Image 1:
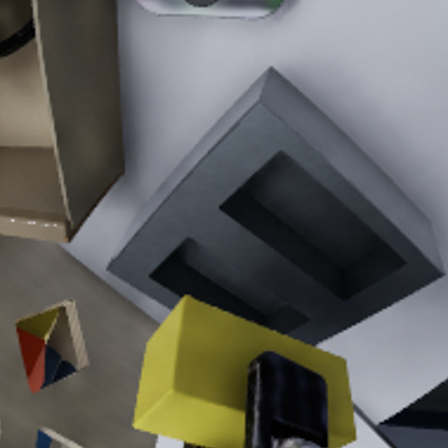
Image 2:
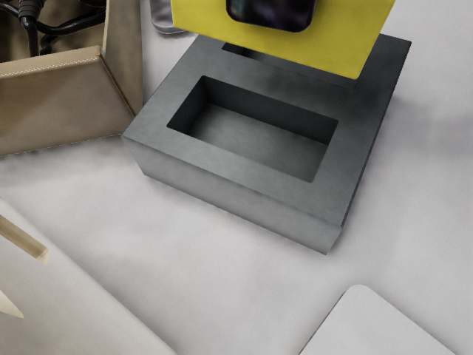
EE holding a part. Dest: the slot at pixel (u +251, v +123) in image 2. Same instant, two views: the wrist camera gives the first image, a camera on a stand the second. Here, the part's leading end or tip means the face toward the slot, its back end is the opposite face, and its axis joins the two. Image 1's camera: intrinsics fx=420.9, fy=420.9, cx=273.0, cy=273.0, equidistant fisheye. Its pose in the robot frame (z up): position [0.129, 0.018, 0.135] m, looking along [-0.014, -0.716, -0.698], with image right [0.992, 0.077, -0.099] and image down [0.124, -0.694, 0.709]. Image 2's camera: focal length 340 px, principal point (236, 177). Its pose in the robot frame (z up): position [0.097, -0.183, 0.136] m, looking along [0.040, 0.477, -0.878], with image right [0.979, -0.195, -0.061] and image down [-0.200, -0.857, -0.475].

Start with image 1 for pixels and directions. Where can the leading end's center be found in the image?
(248, 351)

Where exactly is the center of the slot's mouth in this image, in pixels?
(230, 298)

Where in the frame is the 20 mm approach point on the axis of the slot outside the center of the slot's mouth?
(220, 341)

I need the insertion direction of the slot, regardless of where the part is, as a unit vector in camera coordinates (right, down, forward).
[0.10, -0.71, 0.70]

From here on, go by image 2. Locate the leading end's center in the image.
(274, 26)

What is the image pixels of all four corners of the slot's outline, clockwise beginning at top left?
(202, 74), (339, 120), (311, 183), (165, 126)

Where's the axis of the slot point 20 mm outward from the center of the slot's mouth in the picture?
(249, 86)

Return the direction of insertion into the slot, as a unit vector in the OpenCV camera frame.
[0.06, 0.47, 0.88]

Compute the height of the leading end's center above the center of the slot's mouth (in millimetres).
31 mm

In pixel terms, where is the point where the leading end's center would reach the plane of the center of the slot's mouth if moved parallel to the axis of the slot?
(271, 93)

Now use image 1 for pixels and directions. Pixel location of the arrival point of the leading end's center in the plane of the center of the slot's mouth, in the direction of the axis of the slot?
(260, 280)

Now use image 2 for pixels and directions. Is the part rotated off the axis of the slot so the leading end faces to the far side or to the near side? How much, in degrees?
near side, 2°

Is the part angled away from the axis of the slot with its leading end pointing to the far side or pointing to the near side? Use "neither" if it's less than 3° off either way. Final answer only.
neither

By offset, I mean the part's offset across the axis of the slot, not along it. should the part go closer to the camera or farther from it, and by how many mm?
closer to the camera, 15 mm

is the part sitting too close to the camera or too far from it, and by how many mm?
too far from the camera, 15 mm

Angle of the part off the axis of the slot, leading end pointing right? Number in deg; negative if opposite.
-7

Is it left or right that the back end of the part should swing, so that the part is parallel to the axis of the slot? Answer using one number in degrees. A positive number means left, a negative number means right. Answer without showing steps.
7

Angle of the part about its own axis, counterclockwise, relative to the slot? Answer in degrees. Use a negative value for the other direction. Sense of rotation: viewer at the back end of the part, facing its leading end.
7
